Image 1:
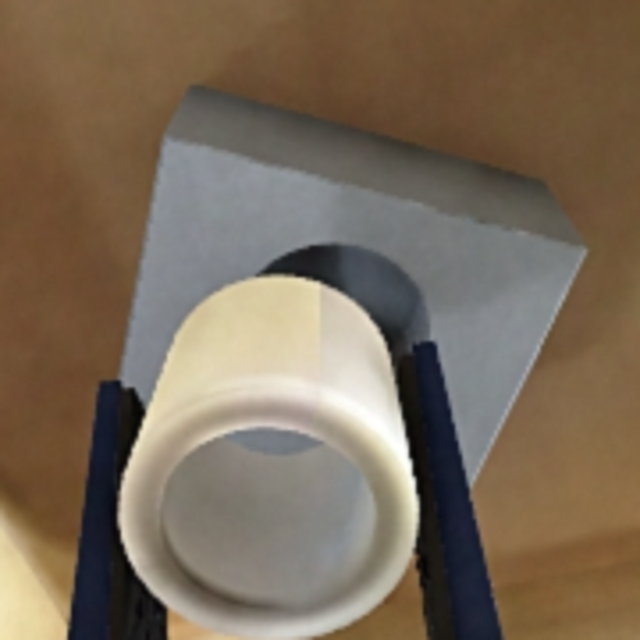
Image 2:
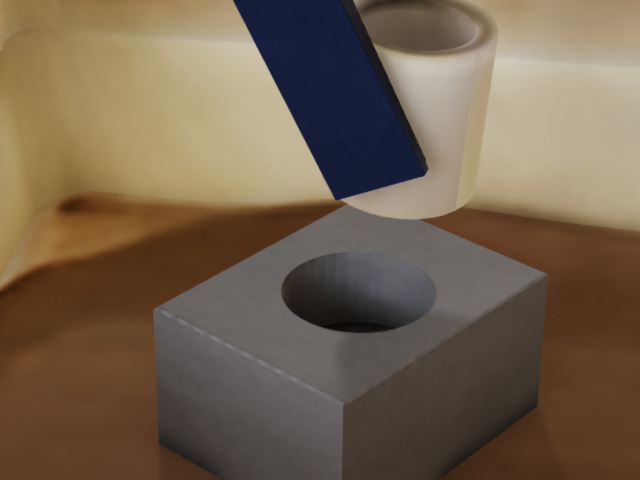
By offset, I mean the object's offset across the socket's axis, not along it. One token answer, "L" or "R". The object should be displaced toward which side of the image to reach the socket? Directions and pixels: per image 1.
R
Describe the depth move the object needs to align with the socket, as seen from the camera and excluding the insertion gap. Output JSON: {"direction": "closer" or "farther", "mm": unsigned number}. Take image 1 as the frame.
{"direction": "farther", "mm": 6.4}
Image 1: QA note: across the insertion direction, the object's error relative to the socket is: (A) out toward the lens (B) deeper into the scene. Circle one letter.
A
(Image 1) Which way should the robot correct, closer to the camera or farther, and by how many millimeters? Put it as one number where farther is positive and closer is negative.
+6.4 mm
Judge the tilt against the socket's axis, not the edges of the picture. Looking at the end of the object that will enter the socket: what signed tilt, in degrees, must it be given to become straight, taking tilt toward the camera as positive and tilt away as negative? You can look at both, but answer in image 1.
4.9°
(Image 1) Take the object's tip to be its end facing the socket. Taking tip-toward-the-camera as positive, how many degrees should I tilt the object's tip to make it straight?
4.9 degrees
